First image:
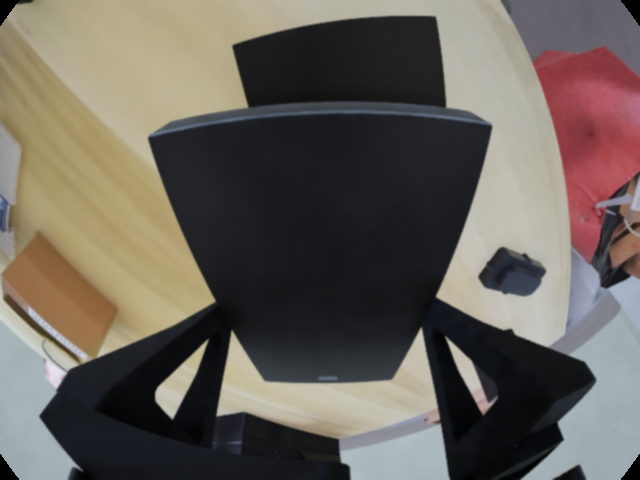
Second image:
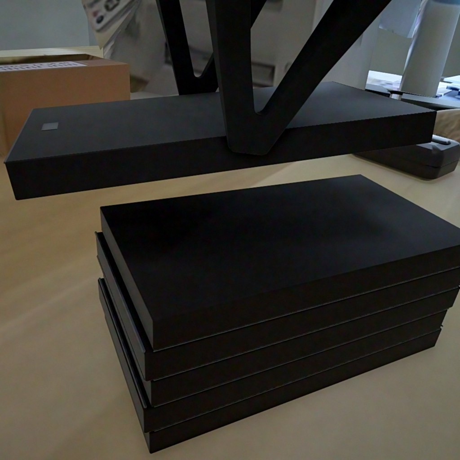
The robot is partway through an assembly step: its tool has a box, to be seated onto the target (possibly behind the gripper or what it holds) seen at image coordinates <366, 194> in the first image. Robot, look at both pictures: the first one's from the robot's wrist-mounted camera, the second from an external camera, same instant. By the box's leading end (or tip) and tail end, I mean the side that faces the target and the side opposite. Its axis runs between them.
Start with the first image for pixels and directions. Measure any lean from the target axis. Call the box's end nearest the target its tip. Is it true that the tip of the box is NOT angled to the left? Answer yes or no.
yes
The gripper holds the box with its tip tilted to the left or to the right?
The tip is tilted to the right.
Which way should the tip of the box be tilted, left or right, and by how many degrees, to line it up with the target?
Left, 4 degrees
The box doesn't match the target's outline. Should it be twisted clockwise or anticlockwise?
anticlockwise
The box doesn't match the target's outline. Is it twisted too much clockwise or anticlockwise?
clockwise
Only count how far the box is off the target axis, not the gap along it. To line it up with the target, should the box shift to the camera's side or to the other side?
the camera's side
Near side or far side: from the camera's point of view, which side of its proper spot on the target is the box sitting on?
Far side
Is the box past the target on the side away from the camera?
Yes
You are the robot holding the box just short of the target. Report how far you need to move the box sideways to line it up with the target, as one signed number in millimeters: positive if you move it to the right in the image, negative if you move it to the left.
+28.3 mm
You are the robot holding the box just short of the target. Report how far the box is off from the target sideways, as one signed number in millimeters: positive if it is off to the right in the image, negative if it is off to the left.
-28.3 mm
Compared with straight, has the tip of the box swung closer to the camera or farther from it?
closer
